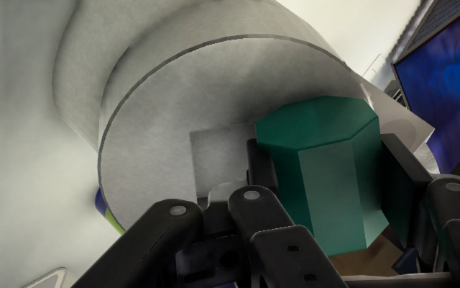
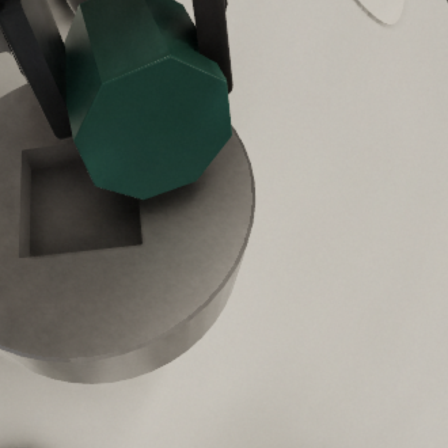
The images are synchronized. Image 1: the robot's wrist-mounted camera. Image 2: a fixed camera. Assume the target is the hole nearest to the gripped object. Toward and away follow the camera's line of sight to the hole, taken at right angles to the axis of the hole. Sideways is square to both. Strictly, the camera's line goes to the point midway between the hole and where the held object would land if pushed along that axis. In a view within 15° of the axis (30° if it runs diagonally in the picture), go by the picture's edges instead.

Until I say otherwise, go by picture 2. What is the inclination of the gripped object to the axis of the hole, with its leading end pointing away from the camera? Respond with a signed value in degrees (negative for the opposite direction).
-12
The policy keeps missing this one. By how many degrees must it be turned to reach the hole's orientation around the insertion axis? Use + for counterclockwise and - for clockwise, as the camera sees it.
-9°
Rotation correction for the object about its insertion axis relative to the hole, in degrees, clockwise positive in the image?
+9
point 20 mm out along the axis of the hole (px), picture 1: [255, 202]
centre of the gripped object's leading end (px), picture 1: [312, 149]
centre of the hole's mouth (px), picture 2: [77, 194]
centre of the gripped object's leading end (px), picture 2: [154, 147]
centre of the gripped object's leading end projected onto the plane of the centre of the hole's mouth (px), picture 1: [307, 139]
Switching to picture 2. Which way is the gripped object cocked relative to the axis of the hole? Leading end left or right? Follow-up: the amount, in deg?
8° right
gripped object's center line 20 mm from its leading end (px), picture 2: [138, 91]
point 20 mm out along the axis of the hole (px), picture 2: [63, 153]
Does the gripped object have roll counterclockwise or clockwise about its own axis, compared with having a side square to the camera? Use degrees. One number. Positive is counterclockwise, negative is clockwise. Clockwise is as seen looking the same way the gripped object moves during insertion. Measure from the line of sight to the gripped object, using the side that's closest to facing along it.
2
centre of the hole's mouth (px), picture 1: [243, 168]
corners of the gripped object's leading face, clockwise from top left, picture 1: [278, 105], [329, 93], [344, 189], [297, 199]
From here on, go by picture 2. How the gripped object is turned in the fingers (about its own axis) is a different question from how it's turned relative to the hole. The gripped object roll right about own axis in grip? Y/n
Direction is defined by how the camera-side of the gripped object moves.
yes
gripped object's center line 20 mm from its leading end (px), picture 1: [322, 174]
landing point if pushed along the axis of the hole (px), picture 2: [155, 160]
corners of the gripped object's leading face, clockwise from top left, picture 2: [115, 120], [168, 99], [202, 179], [138, 202]
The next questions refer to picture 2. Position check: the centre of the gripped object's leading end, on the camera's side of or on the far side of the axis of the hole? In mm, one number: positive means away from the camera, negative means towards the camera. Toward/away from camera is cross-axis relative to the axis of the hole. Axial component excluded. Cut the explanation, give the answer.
6.2
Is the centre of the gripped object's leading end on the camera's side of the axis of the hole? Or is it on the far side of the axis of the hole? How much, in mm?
6.2 mm to the far side
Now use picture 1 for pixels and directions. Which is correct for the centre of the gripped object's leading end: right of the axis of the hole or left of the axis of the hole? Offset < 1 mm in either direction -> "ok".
right
